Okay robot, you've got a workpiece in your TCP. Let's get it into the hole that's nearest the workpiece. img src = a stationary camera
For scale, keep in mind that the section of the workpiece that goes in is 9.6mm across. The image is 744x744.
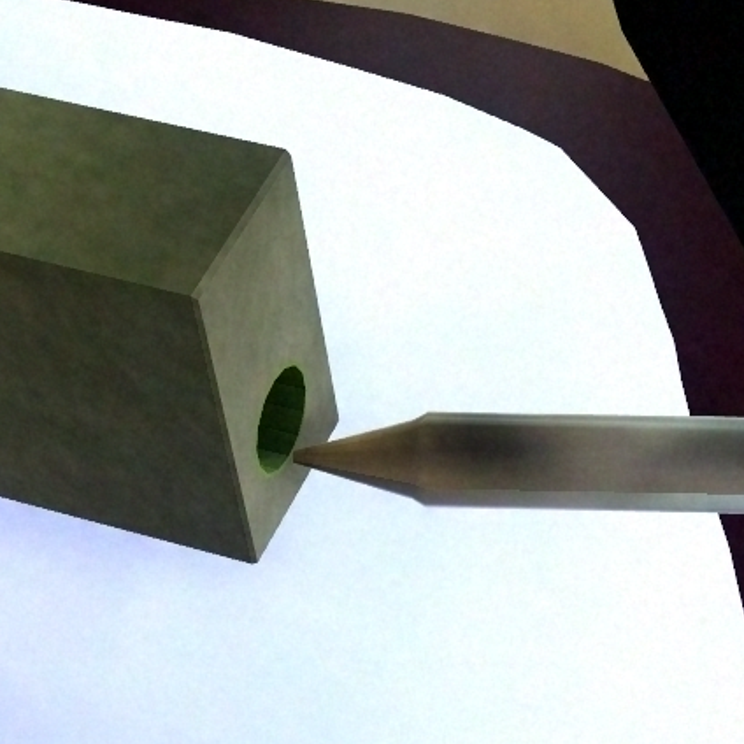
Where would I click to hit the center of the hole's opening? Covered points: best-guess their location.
(281, 419)
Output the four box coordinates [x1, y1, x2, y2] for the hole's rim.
[256, 366, 305, 472]
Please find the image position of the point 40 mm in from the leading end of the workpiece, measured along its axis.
(695, 464)
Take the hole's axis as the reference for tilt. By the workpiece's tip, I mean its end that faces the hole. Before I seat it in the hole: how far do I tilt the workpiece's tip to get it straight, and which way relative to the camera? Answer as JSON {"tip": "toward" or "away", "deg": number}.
{"tip": "away", "deg": 16}
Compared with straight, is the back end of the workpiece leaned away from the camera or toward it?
Away from the camera
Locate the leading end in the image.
(293, 456)
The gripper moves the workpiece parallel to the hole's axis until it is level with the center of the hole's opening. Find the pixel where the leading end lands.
(282, 454)
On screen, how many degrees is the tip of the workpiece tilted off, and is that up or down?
13°, down
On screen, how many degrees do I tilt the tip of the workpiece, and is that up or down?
13°, up
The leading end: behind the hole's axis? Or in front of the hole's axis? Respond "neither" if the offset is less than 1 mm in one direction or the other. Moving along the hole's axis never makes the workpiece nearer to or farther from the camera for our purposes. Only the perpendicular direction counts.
Behind
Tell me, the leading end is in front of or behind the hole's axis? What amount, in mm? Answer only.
Behind, 2.6 mm
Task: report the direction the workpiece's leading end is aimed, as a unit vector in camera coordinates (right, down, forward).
[-1.00, -0.02, 0.01]
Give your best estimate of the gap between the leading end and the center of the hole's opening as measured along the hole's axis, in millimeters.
1.2 mm
